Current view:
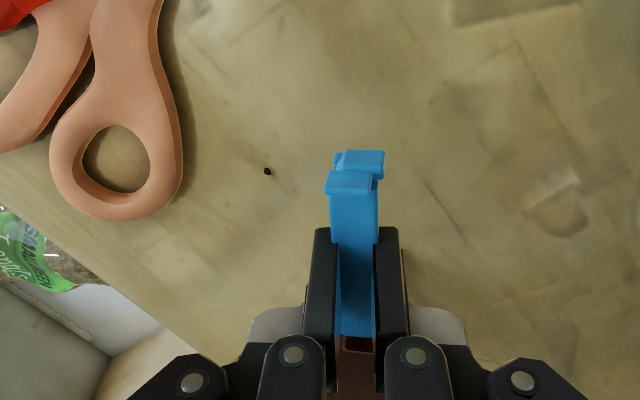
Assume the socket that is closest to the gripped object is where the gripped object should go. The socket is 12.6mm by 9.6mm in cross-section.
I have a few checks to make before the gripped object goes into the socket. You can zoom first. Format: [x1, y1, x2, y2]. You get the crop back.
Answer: [260, 220, 430, 390]
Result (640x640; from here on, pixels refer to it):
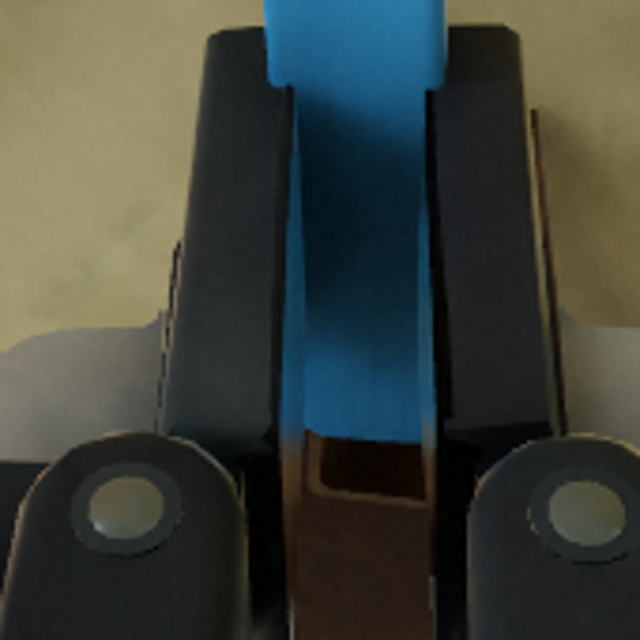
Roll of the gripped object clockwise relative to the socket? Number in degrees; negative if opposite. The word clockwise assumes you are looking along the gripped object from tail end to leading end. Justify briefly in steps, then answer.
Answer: Across its leading end, its midline runs from (305, 395) to (448, 406)
Matched to the socket, that would run from (304, 401) to (448, 400)
So it's rolled about 6° clockwise
Final answer: 6
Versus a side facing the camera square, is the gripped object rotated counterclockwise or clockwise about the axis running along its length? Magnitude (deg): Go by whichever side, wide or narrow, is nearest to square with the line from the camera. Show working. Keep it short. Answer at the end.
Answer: Across its leading end, its midline runs from (305, 395) to (448, 406)
Square to the camera, that would run from (304, 402) to (448, 399)
So it's rolled about 8° clockwise
Final answer: Clockwise, 8°
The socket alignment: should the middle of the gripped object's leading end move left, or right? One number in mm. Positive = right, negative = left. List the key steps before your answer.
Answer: Leading end at (376, 400), socket at (396, 449)
Gap along the axis ≈ 8.0 mm
Pushed straight in, it lands at (360, 464)
Its miss has a component of 30.8 px left
Scale that way ≈ 12.23 px/mm
Offset = 30.8 / 12.23 = 2.5 mm
Final answer: 2.5
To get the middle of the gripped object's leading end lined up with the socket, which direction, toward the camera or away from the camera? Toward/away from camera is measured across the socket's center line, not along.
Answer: Away
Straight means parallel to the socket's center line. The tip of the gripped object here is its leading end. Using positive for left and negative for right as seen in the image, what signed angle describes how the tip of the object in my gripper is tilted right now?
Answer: -11°
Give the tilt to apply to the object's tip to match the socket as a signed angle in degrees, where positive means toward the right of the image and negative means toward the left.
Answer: -11°
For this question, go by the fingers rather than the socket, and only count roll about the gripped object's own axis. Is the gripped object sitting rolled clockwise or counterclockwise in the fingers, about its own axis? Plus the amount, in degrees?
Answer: Clockwise, 5°
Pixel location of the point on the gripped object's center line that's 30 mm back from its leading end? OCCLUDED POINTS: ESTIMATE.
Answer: (363, 116)
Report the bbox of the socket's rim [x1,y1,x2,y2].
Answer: [320, 398, 473, 504]
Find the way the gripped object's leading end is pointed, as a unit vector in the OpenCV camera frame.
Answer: [0.07, 0.81, 0.58]
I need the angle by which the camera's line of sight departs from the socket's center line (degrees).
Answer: 40°
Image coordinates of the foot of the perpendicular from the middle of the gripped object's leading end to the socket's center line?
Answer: (412, 386)
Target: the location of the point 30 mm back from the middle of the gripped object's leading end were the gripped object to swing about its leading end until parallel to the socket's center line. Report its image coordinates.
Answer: (444, 122)
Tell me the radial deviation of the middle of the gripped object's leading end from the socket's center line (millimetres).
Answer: 3.5 mm
